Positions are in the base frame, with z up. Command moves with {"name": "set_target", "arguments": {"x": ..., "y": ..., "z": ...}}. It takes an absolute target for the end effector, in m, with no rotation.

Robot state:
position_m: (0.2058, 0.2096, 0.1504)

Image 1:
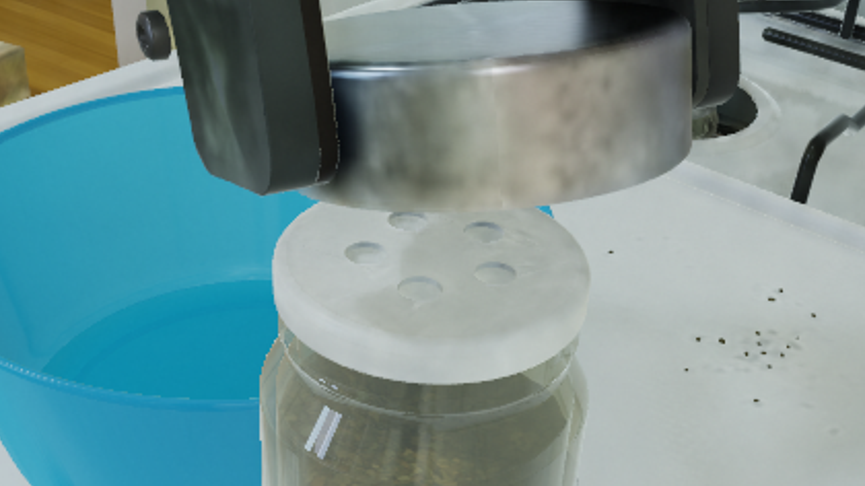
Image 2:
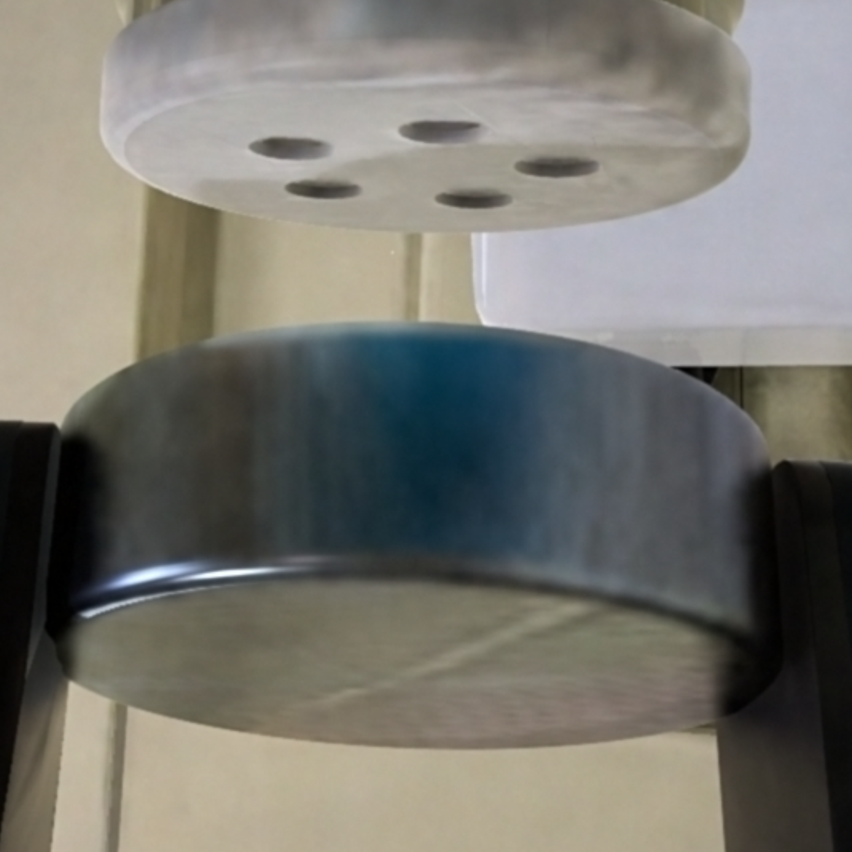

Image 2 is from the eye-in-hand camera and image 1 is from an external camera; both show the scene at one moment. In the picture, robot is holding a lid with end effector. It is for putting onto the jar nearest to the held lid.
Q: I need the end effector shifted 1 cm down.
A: {"name": "set_target", "arguments": {"x": 0.2058, "y": 0.2096, "z": 0.1404}}
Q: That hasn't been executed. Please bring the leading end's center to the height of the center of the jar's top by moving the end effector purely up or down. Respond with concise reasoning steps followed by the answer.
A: Now at (0.2058, 0.2096, 0.1504)
Move by (0.0000, 0.0000, -0.0171)
x: 0.2058 + 0.0000 = 0.2058
y: 0.2096 + 0.0000 = 0.2096
z: 0.1504 - 0.0171 = 0.1333
Answer: {"name": "set_target", "arguments": {"x": 0.2058, "y": 0.2096, "z": 0.1333}}
